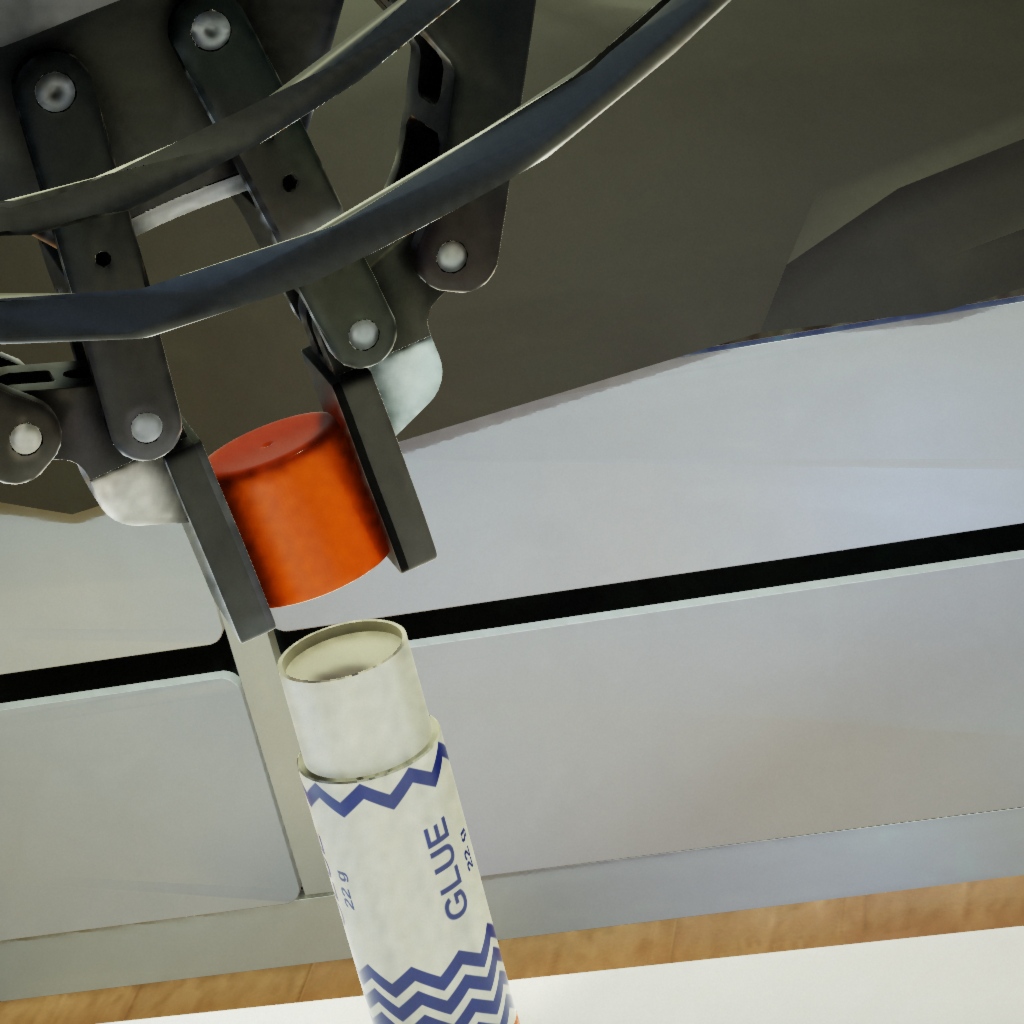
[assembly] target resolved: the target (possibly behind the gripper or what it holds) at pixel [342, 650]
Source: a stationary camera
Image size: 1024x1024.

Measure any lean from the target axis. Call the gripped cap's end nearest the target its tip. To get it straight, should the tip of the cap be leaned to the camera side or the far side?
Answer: Lean it 4.3° to the far side.
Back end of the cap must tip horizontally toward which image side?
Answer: Right
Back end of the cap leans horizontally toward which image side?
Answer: Left
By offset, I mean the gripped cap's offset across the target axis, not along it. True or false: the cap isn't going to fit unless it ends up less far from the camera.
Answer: False
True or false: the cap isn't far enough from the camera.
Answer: True
